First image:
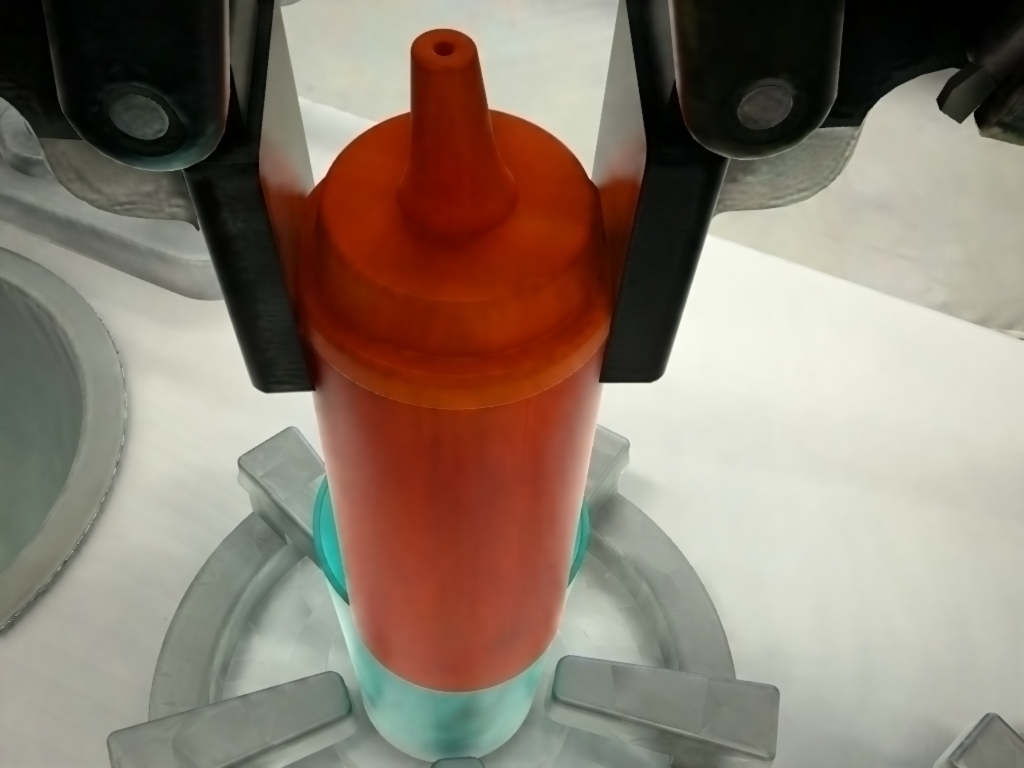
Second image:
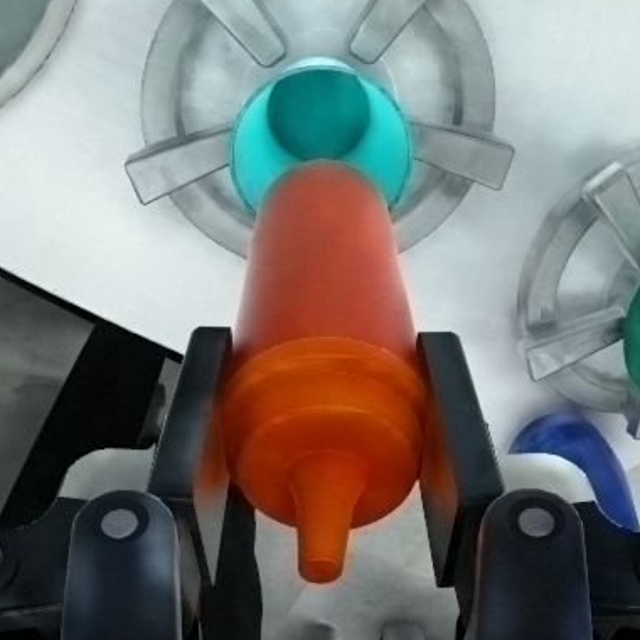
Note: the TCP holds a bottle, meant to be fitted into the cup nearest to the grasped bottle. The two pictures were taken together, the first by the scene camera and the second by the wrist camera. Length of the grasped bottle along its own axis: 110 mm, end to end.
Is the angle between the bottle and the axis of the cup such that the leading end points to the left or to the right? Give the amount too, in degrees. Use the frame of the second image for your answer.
Left, 1°
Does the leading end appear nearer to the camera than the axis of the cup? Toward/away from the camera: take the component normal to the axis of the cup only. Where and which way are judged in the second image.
No
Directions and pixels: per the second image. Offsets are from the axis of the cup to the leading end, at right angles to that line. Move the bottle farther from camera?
No
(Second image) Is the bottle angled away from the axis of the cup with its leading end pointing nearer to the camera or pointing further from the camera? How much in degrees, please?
0°
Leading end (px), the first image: [457, 595]
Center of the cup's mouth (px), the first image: [451, 514]
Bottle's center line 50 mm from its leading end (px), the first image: [467, 413]
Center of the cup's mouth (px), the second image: [320, 157]
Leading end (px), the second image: [322, 221]
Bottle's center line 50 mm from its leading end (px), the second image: [330, 310]
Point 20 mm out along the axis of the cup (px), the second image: [322, 179]
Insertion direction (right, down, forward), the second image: [-0.09, -0.35, 0.93]
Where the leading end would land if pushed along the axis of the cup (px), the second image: [322, 218]
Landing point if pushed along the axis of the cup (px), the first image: [457, 601]
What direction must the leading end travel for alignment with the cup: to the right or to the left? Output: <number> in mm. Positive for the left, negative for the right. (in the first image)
1
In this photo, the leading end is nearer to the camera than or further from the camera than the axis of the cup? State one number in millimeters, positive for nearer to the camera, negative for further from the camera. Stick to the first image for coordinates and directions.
17
